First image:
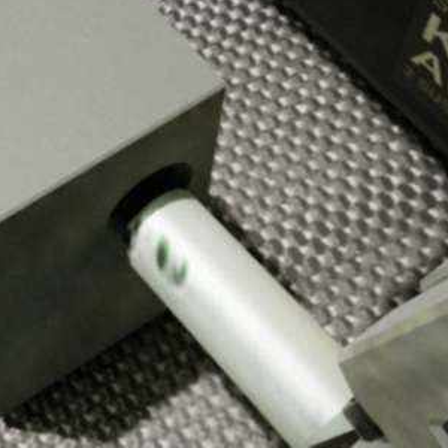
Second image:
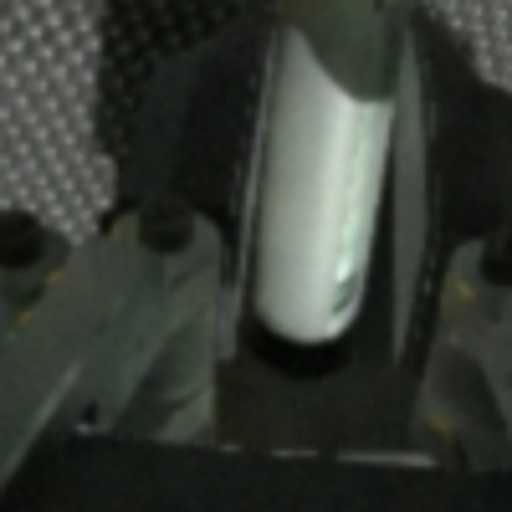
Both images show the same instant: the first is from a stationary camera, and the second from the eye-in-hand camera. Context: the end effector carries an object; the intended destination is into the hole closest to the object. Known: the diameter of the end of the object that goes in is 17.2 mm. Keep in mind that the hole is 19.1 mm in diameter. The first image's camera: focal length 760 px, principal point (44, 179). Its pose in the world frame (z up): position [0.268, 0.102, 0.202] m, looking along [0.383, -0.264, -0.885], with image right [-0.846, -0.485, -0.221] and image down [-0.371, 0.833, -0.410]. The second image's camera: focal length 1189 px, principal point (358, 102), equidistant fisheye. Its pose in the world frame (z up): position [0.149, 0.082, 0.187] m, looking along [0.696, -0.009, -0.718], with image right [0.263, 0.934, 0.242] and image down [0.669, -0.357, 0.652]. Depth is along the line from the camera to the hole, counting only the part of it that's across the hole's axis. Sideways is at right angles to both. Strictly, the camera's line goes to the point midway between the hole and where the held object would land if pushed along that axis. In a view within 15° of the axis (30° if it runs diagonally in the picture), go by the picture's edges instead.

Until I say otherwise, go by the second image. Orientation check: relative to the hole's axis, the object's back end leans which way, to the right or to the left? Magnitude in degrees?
Left, 5°

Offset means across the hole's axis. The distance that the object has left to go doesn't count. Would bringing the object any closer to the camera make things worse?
No

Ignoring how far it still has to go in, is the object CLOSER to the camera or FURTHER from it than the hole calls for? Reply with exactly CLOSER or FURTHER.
FURTHER
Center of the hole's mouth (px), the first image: (150, 199)
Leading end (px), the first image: (151, 219)
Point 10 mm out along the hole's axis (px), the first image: (183, 240)
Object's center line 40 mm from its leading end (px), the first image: (310, 390)
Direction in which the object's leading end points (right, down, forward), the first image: [-0.59, -0.68, 0.43]
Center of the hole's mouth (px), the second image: (301, 332)
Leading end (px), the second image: (305, 302)
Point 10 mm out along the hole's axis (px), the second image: (312, 292)
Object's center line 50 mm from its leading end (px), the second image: (337, 58)
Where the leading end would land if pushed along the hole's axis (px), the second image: (303, 309)
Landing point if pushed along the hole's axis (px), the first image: (146, 213)

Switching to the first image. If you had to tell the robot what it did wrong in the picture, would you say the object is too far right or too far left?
I'd say it's too far left.

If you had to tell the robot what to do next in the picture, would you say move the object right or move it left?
I'd say move it right.
